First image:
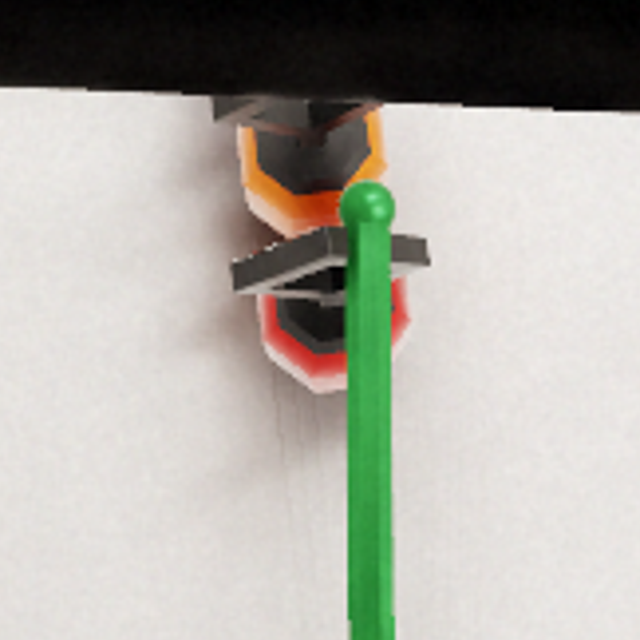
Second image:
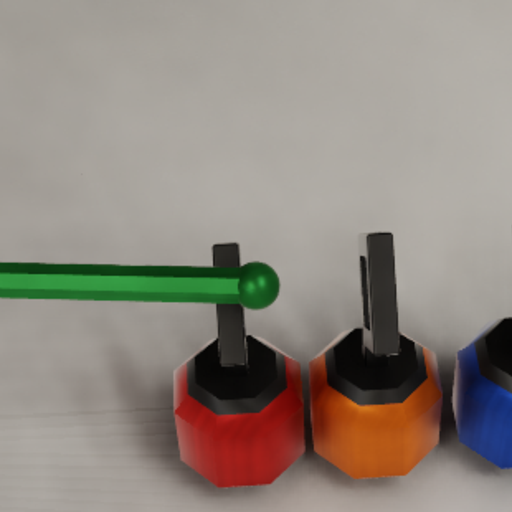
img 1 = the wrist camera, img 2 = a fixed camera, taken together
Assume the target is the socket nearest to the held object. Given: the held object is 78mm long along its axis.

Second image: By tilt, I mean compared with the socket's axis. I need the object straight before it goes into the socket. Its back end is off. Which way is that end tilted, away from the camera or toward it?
Away from the camera.
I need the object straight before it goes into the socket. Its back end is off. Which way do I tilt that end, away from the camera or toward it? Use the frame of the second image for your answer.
Toward the camera.
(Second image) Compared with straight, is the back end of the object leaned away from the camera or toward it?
Away from the camera
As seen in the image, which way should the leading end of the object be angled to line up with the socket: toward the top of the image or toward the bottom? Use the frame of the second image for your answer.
top
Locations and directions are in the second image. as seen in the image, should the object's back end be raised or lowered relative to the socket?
it should be lowered.
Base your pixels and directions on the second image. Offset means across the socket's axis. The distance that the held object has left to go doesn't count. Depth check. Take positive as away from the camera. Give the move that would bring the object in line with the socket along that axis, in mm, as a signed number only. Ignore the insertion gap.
+8.0
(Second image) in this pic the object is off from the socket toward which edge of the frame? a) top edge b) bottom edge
a
